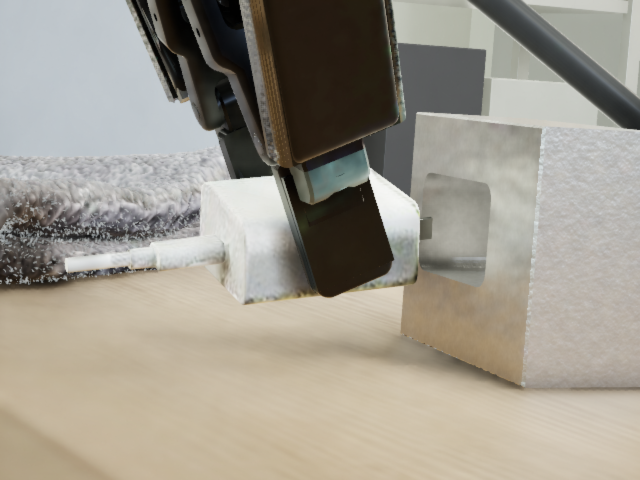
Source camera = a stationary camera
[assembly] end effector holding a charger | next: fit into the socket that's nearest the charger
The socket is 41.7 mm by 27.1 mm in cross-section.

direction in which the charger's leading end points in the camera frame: [0.94, -0.10, 0.33]
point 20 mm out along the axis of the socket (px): (383, 226)
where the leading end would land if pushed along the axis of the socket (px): (438, 220)
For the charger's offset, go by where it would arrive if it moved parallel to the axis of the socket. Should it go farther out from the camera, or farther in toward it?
Farther in toward the camera, 9 mm.
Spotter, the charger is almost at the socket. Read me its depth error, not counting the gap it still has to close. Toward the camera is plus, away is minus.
-9 mm
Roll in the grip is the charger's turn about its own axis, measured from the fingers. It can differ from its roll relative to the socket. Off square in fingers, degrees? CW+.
+5°
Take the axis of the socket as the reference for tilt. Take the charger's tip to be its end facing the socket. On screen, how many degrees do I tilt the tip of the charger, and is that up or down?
8°, down
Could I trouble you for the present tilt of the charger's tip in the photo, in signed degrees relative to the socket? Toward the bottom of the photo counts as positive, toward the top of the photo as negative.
-8°
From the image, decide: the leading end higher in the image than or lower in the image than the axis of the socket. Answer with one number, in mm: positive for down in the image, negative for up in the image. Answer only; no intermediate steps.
-2
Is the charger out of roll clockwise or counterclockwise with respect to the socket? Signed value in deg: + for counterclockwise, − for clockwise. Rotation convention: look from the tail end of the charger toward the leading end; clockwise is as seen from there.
-12
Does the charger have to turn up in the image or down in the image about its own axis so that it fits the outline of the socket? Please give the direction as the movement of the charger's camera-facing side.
up
